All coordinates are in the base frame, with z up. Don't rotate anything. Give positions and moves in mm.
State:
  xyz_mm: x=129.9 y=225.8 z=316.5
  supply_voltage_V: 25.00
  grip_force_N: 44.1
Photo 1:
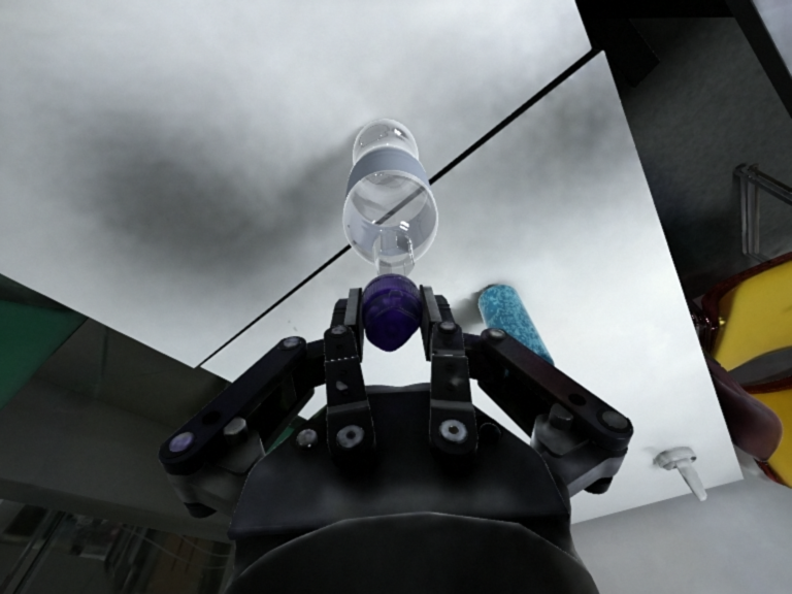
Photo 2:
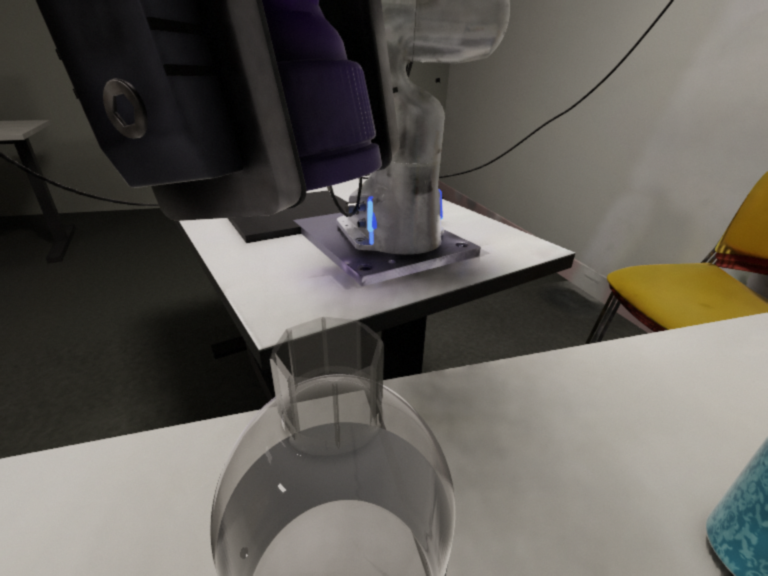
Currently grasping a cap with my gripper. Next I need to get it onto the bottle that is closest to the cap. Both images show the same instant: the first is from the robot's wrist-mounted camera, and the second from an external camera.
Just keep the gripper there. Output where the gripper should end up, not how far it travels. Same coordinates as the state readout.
x=129.9 y=225.8 z=316.5

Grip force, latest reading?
44.1 N

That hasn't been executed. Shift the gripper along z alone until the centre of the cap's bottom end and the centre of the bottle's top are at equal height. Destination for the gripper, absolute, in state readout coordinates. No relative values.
x=129.9 y=225.8 z=277.4
